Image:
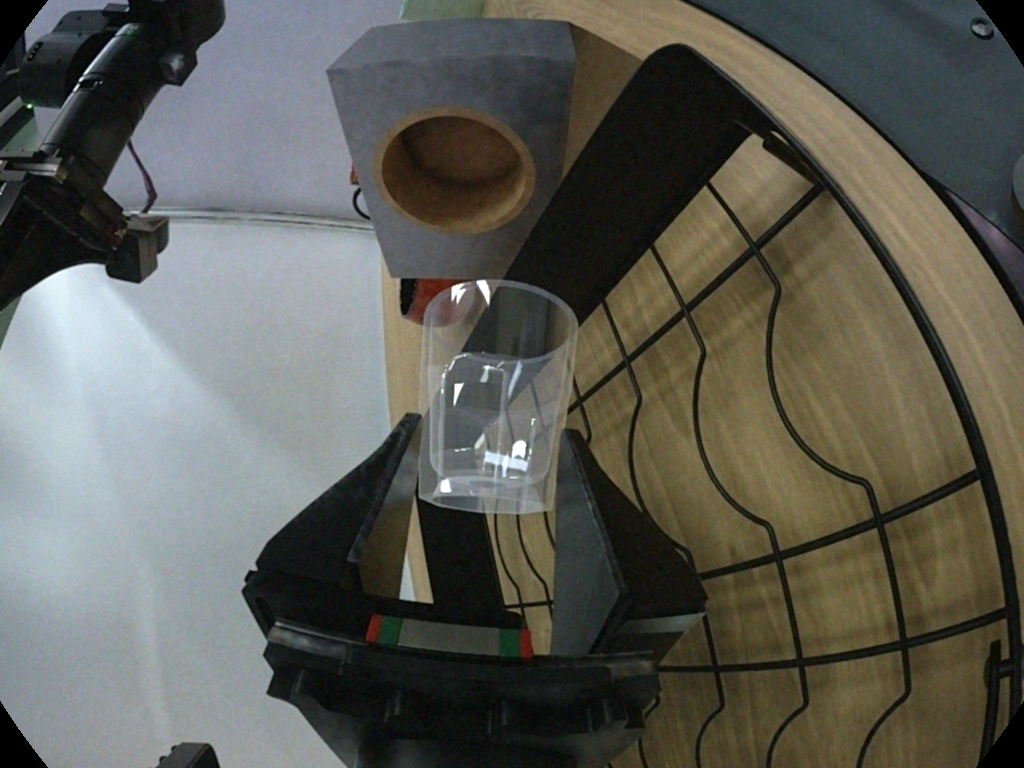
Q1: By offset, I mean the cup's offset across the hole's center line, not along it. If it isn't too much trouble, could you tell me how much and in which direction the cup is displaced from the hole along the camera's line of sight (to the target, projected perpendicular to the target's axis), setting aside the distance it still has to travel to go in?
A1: 27.6 mm away from the camera

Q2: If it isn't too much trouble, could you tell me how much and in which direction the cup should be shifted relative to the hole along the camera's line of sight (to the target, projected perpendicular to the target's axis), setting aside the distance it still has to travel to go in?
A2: 27.6 mm toward the camera

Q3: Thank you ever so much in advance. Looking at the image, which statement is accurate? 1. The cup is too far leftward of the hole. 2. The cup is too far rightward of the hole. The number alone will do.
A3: 2

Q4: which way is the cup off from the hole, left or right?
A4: right

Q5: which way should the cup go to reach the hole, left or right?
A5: left
